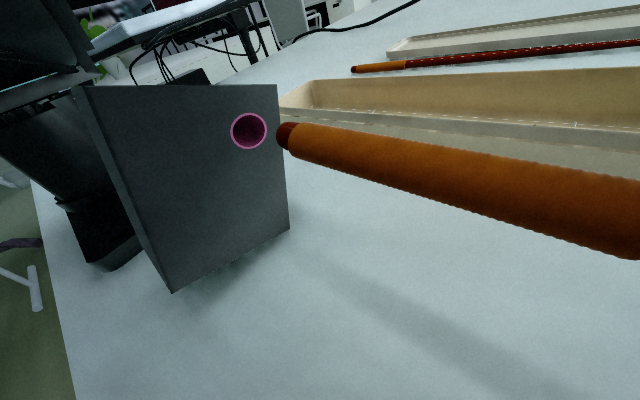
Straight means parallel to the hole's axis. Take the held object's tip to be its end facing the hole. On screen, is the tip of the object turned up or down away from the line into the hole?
up

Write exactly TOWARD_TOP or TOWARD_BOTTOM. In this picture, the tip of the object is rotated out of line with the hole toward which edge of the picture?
TOWARD_TOP

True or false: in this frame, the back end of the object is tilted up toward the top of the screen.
False

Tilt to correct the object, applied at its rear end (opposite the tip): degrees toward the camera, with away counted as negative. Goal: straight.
2°

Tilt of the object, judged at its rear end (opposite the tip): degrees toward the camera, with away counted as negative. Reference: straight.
-2°

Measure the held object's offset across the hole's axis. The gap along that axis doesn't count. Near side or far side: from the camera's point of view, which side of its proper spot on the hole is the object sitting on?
Near side

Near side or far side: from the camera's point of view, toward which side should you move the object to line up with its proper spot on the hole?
Far side

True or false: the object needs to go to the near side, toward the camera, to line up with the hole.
False

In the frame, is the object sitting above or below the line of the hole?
Above
